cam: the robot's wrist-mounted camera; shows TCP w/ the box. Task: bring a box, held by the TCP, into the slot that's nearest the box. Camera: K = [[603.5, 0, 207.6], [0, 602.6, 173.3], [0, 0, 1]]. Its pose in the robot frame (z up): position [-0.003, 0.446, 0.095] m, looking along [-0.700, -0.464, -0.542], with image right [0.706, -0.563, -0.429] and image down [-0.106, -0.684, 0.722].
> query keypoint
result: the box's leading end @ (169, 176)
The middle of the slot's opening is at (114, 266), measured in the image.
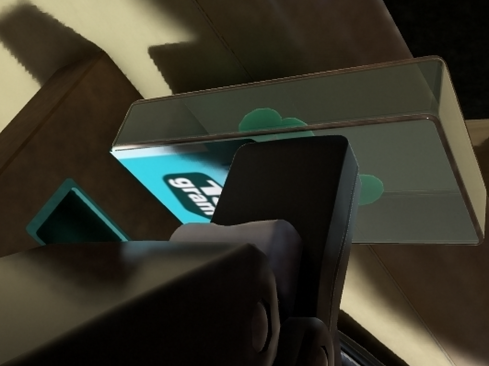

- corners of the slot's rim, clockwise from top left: (72, 184), (180, 294), (153, 343), (34, 233)
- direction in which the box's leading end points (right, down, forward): [-0.83, 0.06, 0.55]
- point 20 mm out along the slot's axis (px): (168, 267)
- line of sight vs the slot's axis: 36 degrees
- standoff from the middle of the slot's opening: 11.8 mm
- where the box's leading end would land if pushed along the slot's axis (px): (139, 181)
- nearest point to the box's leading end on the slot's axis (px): (145, 266)
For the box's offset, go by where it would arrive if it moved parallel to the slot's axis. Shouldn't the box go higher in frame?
No
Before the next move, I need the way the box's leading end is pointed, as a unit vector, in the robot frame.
[-0.98, 0.17, 0.10]
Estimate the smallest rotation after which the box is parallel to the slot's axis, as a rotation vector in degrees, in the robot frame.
[0, -6, 10]
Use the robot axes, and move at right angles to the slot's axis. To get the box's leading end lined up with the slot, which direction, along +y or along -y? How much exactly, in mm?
-y, 7.6 mm
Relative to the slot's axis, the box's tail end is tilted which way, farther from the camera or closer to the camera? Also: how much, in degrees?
farther, 11 degrees
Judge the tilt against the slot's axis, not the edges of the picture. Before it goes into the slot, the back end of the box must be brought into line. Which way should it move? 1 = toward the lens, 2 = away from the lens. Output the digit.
1
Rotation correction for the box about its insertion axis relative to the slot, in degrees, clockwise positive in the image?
+11
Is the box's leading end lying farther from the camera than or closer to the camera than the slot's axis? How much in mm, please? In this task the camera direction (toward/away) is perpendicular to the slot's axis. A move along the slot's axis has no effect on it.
farther, 9.7 mm
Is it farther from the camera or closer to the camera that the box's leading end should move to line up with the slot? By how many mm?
closer, 9.7 mm
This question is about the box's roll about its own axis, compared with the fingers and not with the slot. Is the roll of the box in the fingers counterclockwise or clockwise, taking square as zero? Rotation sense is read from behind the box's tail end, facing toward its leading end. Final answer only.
counterclockwise
